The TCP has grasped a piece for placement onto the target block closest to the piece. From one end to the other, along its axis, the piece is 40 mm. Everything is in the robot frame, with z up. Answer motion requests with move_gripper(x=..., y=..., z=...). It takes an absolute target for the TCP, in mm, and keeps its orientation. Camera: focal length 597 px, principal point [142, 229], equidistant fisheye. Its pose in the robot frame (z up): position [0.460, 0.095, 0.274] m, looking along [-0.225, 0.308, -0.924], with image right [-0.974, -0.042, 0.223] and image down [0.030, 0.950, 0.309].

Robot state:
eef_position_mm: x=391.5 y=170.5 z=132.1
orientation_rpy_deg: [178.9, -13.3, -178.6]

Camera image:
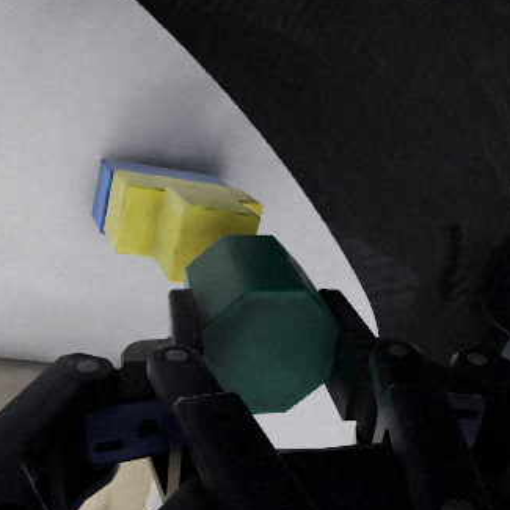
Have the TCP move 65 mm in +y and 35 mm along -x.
move_gripper(x=356.5, y=235.5, z=132.1)
